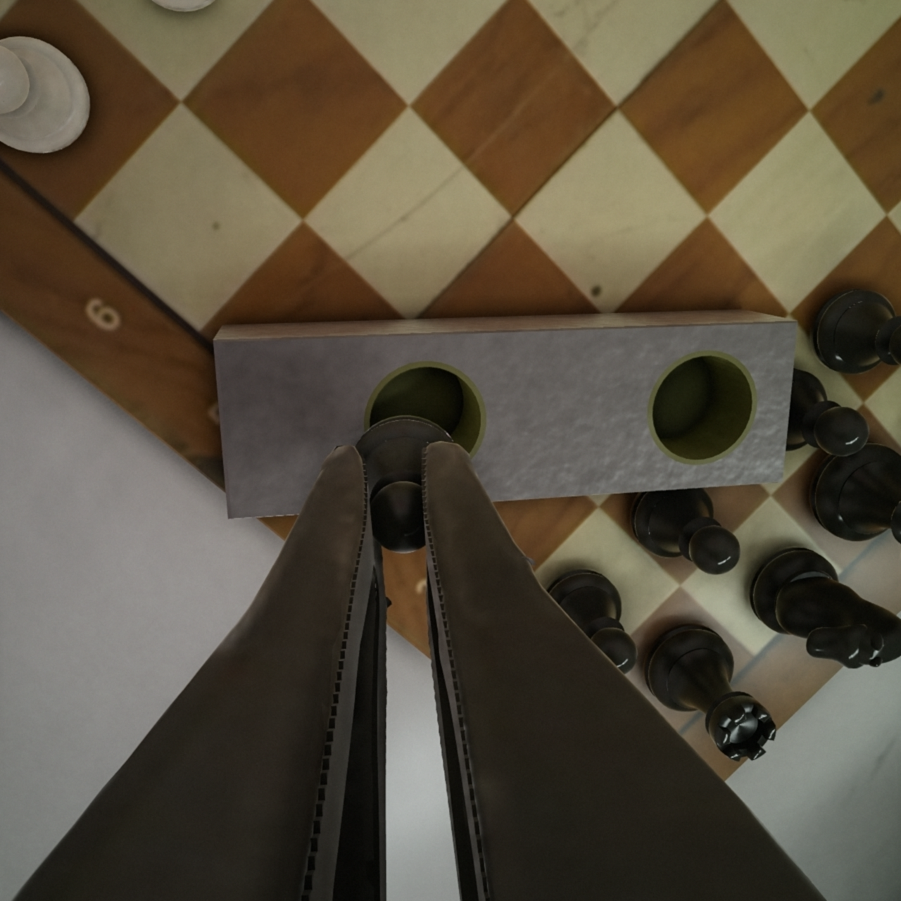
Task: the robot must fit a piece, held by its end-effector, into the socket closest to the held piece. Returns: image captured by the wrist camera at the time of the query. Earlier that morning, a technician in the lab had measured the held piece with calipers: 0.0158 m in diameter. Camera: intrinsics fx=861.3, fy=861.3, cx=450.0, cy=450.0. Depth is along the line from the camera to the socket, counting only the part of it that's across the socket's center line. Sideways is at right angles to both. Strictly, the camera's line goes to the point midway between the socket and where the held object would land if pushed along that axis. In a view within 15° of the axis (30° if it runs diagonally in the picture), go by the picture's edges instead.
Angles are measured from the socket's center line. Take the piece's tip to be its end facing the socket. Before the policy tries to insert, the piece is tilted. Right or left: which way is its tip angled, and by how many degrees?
Right, 7.6 degrees

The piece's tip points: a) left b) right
b

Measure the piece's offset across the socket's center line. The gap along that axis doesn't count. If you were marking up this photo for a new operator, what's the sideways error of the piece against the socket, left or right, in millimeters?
Left, 6 mm

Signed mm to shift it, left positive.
-6 mm
